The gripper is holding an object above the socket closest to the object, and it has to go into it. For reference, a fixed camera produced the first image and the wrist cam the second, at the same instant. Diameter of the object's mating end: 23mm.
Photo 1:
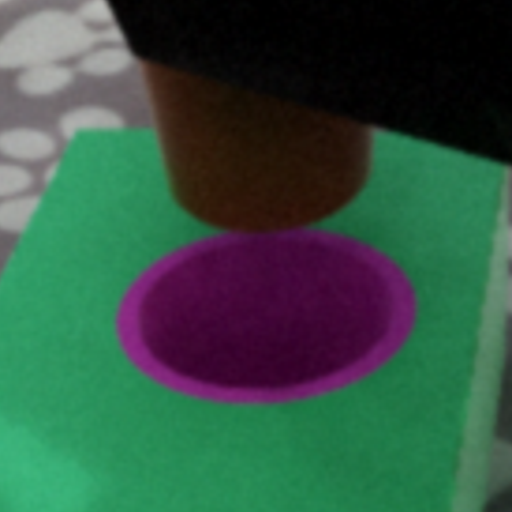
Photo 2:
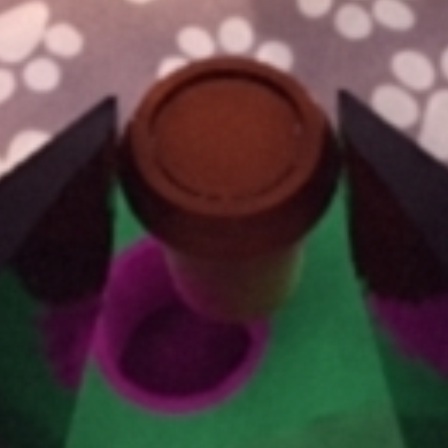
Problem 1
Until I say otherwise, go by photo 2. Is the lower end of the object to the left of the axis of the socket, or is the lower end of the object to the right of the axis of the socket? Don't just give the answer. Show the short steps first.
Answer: Bottom at (235, 264), socket at (178, 313)
Gap along the axis ≈ 7.9 mm
Pushed straight in, it lands at (238, 291)
Its miss has a component of 62.4 px right
Scale that way ≈ 6.34 px/mm
Offset = 62.4 / 6.34 = 9.8 mm
So: right
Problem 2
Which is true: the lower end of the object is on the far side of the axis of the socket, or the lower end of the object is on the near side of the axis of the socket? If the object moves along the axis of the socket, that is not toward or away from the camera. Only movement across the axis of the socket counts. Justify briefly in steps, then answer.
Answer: Photo 2: bottom at (235, 264), socket at (178, 313)
Photo 1: bottom at (270, 185), socket at (263, 309)
Let g be the gap along the axis, d the offset away from photo 2's camera, and s the offset to the right in photo 2
s ≈ 9.8 mm
In photo 2 it looks 4.8 mm out along the axis: 0.46 g + 0.88 d - 0.06 s = 4.8
In photo 1 it looks 12.2 mm out along the axis: 0.8 g + 0.21 d + 0.56 s = 12.2
Solving: g = 7.9 mm, d = 2.0 mm
So: far side
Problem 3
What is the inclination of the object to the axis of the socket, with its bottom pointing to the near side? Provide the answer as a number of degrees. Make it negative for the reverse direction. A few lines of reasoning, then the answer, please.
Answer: If it were straight, the object would be seen about 30° from end-on
It's seen about 31° from end-on
Its back end leans 31 - 30 = 1° to the far side, so its bottom points to the near side
So: 1
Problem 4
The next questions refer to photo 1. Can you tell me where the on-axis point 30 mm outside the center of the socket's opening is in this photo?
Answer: (240, 32)
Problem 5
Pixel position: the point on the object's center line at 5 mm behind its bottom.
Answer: (265, 141)
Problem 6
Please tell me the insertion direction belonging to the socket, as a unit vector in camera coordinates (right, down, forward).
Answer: [0.19, 0.79, 0.58]
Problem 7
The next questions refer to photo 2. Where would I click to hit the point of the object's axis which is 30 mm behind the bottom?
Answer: (226, 139)
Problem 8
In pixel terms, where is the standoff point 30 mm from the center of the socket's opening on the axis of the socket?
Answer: (158, 202)
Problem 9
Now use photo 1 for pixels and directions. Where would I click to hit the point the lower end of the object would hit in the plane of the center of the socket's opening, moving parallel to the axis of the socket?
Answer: (274, 250)
